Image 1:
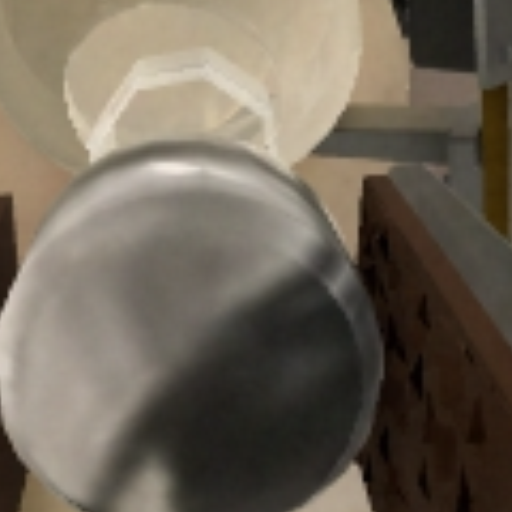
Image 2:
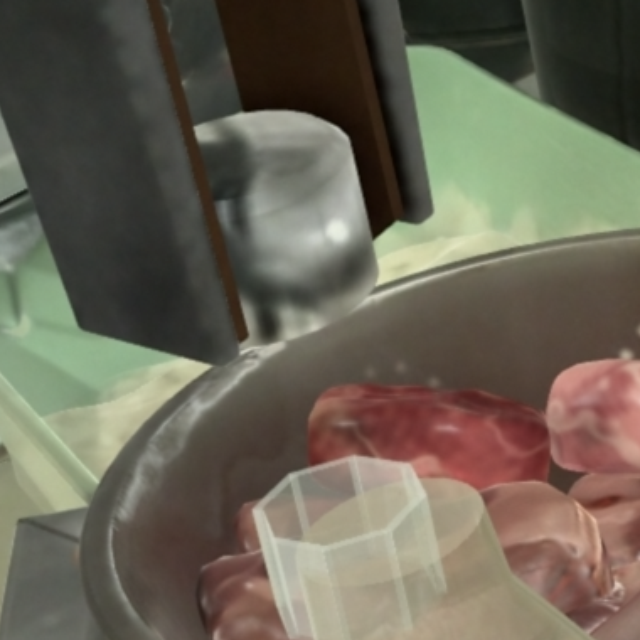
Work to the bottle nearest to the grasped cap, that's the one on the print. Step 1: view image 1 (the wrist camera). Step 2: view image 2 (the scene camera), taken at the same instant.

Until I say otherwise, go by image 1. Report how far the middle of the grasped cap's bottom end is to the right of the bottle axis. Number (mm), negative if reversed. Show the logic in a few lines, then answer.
Leading end at (187, 291), bottle at (186, 164)
Gap along the axis ≈ 32.7 mm
Pushed straight on, it lands at (190, 190)
Its miss has a component of 4.8 px to the right
Scale that way ≈ 8.16 px/mm
Offset = 4.8 / 8.16 = 0.6 mm
Answer: 0.6
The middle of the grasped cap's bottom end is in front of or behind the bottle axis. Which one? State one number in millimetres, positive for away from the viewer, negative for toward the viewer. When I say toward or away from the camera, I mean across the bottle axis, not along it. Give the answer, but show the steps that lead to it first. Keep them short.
Image 1: leading end at (187, 291), bottle at (186, 164)
Image 2: leading end at (268, 290), bottle at (338, 501)
Let g be the gap along the axis, d the offset away from image 1's camera, and s the offset to the right in image 1
s ≈ 0.6 mm
In image 1 it looks 11.7 mm out along the axis: 0.26 g + 0.97 d - 0.01 s = 11.7
In image 2 it looks 29.2 mm out along the axis: 0.86 g + 0.4 d - 0.32 s = 29.2
Solving: g = 32.6 mm, d = 3.3 mm
Answer: 3.3
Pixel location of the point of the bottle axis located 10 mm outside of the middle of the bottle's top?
(185, 187)
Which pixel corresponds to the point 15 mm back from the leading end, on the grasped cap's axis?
(188, 365)
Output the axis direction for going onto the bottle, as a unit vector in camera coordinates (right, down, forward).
[0.00, -0.40, 0.92]
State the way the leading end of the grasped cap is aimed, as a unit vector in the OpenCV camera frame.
[-0.01, -0.40, 0.92]
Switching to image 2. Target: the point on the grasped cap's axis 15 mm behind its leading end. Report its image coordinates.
(242, 190)
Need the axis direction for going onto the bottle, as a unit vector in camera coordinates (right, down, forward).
[0.16, 0.85, 0.50]
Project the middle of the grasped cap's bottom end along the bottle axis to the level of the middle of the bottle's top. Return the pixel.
(318, 497)
